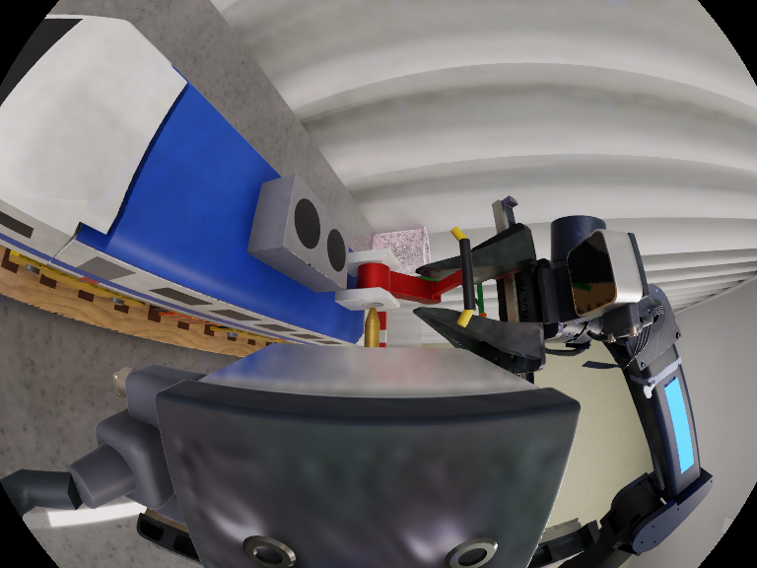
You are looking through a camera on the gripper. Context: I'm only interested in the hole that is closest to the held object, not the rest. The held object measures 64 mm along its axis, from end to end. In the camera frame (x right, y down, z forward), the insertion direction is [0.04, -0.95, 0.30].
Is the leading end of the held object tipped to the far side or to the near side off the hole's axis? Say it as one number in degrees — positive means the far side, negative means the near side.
-2
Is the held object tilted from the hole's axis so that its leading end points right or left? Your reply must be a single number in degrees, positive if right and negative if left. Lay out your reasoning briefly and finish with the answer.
Leading end at (372, 308)
10 mm back along its center line: (372, 326)
If it were straight, that would be at (372, 326)
The difference has a component of 0.2 px right
At about 1.89 px/mm, that's 0.2 / 1.89 = 0.1 mm
Its rear end leans asin(0.1 / 10) = 1° that way, so its leading end points left
Final answer: -1
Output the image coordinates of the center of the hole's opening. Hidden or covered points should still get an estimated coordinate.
(373, 304)
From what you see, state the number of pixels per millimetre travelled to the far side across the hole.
0.4
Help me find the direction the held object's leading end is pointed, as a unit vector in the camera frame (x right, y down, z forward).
[0.03, -0.96, 0.27]
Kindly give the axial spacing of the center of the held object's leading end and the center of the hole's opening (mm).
1.2 mm
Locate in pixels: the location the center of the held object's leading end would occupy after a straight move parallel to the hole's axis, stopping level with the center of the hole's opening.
(373, 306)
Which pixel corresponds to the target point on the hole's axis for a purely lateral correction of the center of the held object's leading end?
(373, 306)
